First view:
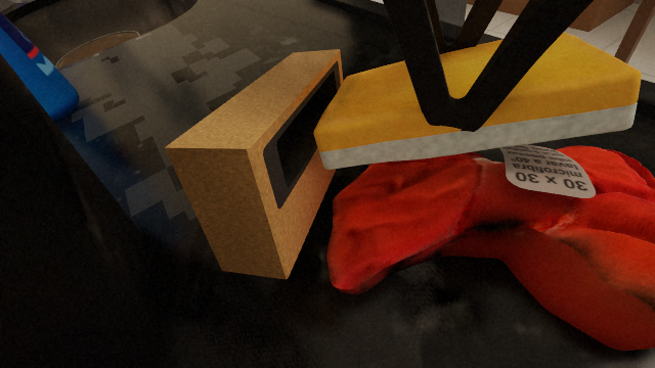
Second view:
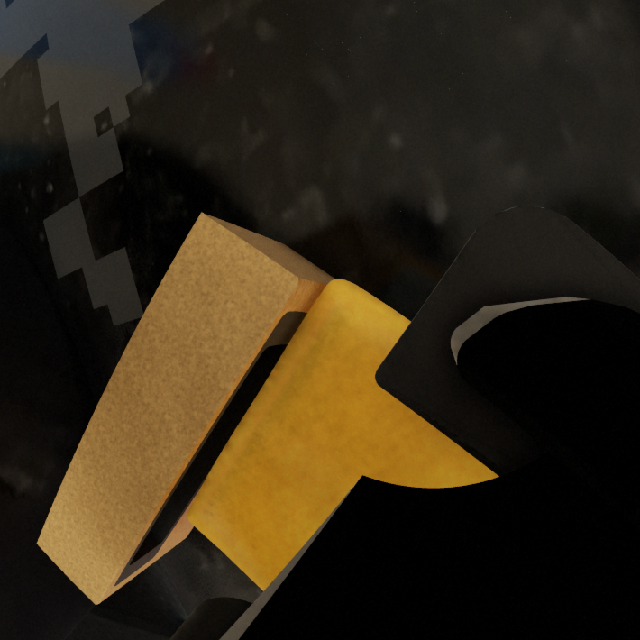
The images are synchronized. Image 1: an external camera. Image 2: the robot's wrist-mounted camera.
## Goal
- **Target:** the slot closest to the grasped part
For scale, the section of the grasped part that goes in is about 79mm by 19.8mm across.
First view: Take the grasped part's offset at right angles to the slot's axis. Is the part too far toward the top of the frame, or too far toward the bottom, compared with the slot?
Too far toward the top

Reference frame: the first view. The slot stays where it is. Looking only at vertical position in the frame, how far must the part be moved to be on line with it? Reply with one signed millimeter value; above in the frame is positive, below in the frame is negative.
-1.3 mm

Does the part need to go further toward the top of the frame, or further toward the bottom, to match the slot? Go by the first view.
Further toward the bottom

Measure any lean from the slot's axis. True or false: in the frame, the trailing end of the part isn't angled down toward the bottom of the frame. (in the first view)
True

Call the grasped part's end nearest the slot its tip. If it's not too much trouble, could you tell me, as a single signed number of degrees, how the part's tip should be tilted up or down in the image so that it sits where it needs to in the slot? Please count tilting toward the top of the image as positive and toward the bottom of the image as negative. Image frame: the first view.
+10°

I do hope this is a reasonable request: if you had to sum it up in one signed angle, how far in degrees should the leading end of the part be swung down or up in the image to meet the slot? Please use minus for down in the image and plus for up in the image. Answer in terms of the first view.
+10°

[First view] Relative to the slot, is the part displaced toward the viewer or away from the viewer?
Away from the viewer

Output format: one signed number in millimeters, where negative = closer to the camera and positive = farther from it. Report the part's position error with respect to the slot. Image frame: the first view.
23.2

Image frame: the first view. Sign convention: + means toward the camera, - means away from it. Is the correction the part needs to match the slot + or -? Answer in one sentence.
The correction is +.

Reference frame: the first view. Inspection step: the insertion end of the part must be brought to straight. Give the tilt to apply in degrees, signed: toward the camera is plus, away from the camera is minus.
2°
